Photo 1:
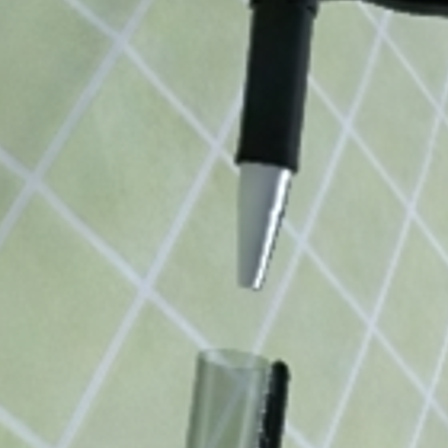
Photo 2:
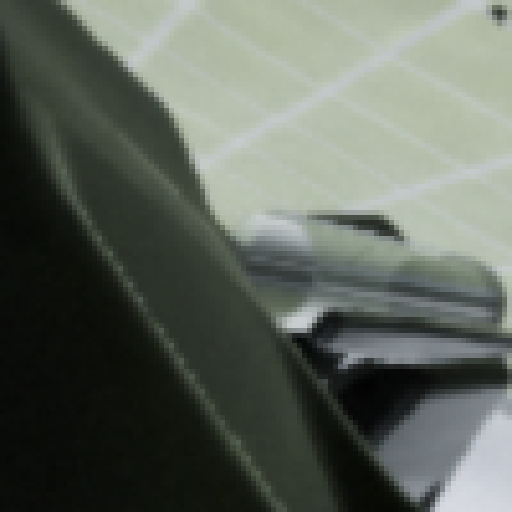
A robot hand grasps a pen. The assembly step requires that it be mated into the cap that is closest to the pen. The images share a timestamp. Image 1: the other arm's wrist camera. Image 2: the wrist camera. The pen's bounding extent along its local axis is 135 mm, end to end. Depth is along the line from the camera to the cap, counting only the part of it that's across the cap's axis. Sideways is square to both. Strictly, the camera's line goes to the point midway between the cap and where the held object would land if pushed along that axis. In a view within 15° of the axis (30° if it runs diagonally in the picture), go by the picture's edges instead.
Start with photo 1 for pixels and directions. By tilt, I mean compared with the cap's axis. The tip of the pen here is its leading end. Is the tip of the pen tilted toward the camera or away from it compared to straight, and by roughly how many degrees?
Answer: Toward the camera, 11°

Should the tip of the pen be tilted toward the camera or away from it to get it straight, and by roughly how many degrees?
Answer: Away from the camera, 11°

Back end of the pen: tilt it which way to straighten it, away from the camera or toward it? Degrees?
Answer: Toward the camera, 11°

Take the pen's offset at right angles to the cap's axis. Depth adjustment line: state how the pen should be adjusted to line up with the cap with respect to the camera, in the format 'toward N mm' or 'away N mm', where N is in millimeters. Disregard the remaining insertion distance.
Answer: toward 1.5 mm

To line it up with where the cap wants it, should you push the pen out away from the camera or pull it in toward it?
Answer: Pull in

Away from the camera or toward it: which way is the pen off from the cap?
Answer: away

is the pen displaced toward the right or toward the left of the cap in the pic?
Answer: toward the right

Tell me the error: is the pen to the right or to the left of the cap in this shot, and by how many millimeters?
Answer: To the right, 0.7 millimeters

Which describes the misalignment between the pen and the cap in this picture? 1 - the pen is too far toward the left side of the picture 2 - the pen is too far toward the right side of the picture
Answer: 2

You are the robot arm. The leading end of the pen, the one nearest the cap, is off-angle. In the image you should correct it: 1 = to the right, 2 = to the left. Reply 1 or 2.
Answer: 1

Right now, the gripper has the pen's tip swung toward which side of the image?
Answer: Left
